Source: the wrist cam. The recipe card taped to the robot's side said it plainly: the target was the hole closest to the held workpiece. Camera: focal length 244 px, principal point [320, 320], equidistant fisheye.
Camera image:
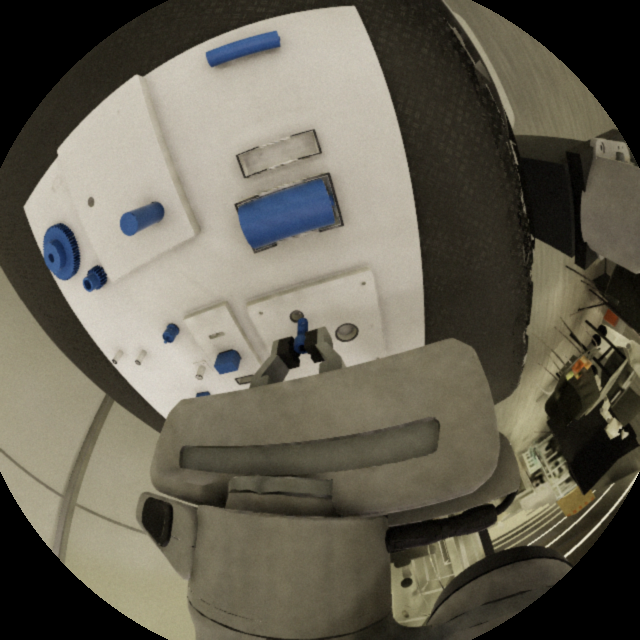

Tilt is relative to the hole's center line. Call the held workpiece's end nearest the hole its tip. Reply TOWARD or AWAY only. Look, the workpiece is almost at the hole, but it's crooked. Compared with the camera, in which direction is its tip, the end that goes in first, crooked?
TOWARD
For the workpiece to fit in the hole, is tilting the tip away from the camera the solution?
Yes
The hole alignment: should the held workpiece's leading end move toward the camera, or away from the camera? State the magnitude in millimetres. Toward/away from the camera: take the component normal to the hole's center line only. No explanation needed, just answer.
Away, 6 mm
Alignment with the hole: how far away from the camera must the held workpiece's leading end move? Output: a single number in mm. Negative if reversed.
+6
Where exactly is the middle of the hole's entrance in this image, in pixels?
[296, 316]
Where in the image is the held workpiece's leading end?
[302, 321]
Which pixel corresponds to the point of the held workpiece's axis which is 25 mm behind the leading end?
[302, 345]
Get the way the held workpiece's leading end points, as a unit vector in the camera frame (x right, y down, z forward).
[-0.05, -0.68, 0.73]
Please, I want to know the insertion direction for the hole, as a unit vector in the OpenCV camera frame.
[-0.08, -0.57, 0.82]
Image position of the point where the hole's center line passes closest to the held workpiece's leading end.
[296, 328]
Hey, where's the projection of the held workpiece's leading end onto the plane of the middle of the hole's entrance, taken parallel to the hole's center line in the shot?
[302, 310]
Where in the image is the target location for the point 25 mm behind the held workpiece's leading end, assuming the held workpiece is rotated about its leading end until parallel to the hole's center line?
[303, 341]
